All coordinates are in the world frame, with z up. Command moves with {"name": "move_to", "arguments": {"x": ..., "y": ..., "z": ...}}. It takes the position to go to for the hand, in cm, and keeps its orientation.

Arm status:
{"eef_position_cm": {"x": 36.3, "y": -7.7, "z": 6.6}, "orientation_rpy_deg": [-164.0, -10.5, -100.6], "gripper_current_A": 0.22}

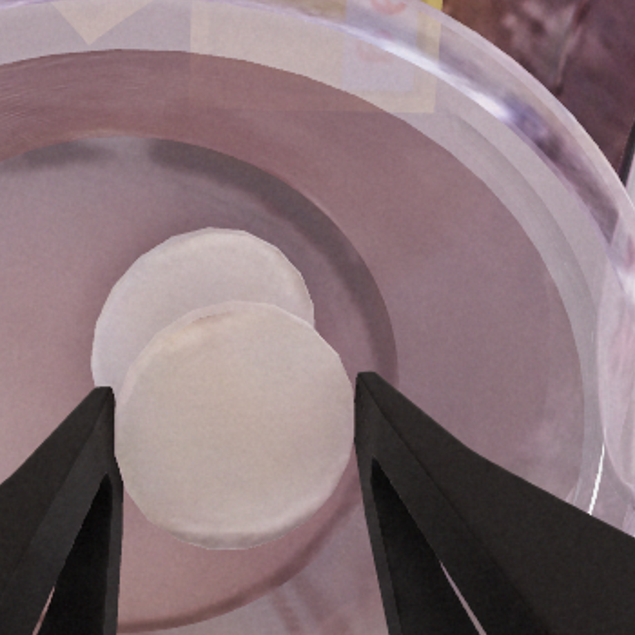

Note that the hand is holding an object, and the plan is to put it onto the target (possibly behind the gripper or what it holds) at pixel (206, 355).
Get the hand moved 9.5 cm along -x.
{"name": "move_to", "arguments": {"x": 26.8, "y": -7.7, "z": 6.6}}
